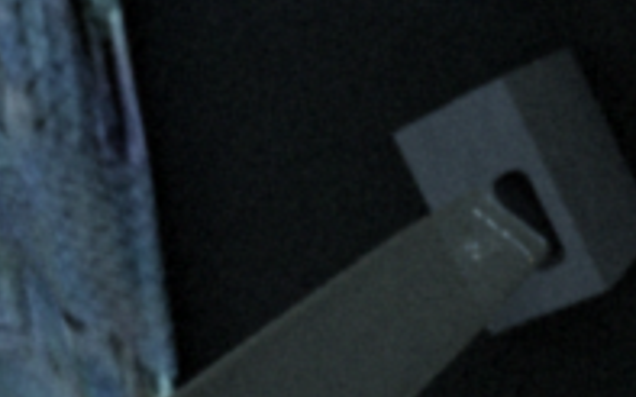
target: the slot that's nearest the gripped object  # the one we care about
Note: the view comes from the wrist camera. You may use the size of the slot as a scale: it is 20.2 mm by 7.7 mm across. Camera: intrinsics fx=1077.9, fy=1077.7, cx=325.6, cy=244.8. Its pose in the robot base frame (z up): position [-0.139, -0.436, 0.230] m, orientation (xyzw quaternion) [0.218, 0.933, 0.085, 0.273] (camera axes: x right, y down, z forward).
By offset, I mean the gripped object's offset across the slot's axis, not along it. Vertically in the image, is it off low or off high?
High

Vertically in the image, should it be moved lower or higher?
Lower

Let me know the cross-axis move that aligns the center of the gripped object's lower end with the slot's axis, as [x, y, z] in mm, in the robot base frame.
[-0.4, 1.9, 0.0]

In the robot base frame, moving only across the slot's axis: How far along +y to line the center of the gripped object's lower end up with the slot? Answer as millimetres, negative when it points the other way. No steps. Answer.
+1.9

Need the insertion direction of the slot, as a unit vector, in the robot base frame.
[0.00, 0.00, -1.00]

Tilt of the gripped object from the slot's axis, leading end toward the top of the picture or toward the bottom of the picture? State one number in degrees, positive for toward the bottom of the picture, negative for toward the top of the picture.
+4

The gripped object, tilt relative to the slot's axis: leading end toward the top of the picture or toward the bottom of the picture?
Down

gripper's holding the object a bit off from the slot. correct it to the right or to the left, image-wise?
to the right

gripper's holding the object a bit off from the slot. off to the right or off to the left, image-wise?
to the left

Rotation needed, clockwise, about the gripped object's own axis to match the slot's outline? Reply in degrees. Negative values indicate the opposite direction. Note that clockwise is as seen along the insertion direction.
+27

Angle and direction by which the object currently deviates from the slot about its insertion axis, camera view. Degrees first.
27° counterclockwise
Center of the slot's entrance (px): [529, 220]
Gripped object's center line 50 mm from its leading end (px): [411, 300]
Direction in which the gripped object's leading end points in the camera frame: [0.41, -0.23, 0.88]
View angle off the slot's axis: 24°
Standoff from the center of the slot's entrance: 8.8 mm
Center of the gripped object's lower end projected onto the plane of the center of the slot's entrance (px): [522, 212]
